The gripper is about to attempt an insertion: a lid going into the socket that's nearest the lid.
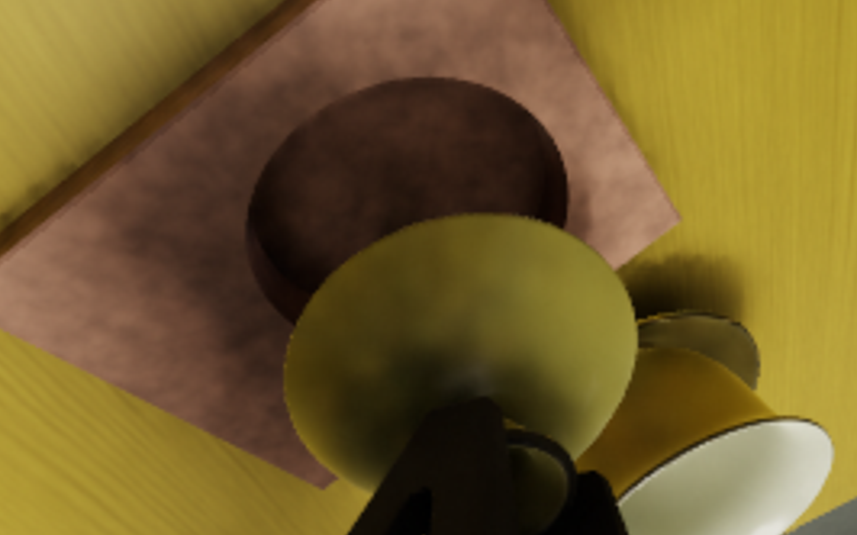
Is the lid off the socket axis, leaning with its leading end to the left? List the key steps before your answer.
Leading end at (469, 368)
10 mm back along its center line: (476, 402)
If it were straight, that would be at (481, 405)
The difference has a component of 4.1 px to the left
At about 4.99 px/mm, that's 4.1 / 4.99 = 0.8 mm
Its rear end leans asin(0.8 / 10) = 5° that way, so its leading end points to the right
So: no

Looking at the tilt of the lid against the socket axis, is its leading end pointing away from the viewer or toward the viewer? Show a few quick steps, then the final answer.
Leading end at (469, 368)
10 mm back along its center line: (476, 402)
If it were straight, that would be at (481, 405)
The difference has a component of 4.4 px toward the viewer
At about 3.21 px/mm, that's 4.4 / 3.21 = 1.4 mm
Its rear end leans asin(1.4 / 10) = 8° that way, so its leading end points away from the viewer
So: away

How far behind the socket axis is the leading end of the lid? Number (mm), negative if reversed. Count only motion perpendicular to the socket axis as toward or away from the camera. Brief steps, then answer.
Leading end at (469, 368), socket at (419, 230)
Gap along the axis ≈ 31.6 mm
Pushed straight in, it lands at (437, 278)
Its miss has a component of 51.3 px away from the viewer
Scale that way ≈ 3.11 px/mm
Offset = 51.3 / 3.11 = 16.5 mm
So: 16.5
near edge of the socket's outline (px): (368, 86)
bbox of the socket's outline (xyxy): [245, 77, 568, 351]
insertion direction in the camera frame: [-0.30, -0.46, 0.83]
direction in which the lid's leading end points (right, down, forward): [-0.19, -0.37, 0.91]
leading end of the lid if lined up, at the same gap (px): (450, 316)
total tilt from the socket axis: 9°
